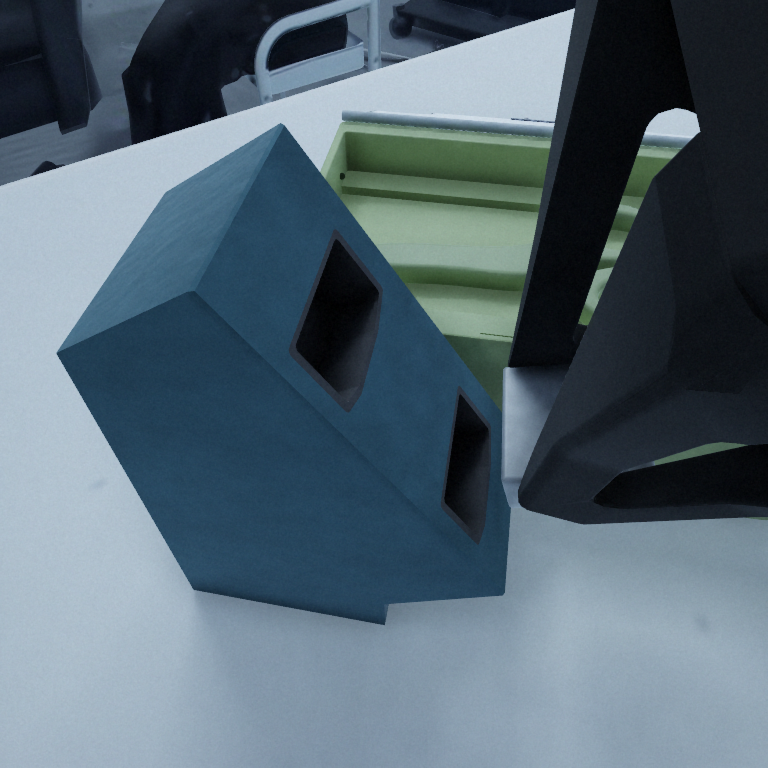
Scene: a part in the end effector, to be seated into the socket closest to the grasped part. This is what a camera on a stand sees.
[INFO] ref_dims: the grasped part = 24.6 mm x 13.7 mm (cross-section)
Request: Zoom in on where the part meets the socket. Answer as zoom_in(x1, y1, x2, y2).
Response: zoom_in(360, 330, 630, 600)
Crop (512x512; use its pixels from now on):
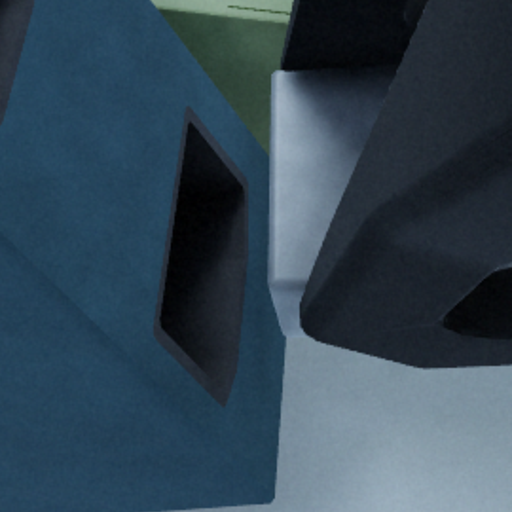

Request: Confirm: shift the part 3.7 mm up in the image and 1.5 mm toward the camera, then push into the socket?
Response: No. That move goes the wrong way. Tilt the part's tail end 9.9° up in the image and 16.4° toward the camera, pivoting on its leading end. Twist it 8.8° clockwise, as seen from its tail end. Move the part 3.7 mm down in the image and 1.5 mm toward the camera. Then guide it straight in.

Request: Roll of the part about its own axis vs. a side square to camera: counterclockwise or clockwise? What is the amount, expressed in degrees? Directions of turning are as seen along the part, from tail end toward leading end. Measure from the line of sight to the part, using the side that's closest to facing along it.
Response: clockwise, 28.2°
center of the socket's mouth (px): (208, 254)
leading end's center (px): (276, 203)
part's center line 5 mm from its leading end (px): (326, 201)
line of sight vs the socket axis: 64.0°
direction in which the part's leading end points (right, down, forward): [-0.96, 0.05, 0.28]
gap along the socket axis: 8.0 mm
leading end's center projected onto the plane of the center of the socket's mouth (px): (207, 217)
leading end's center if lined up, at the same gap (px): (279, 240)
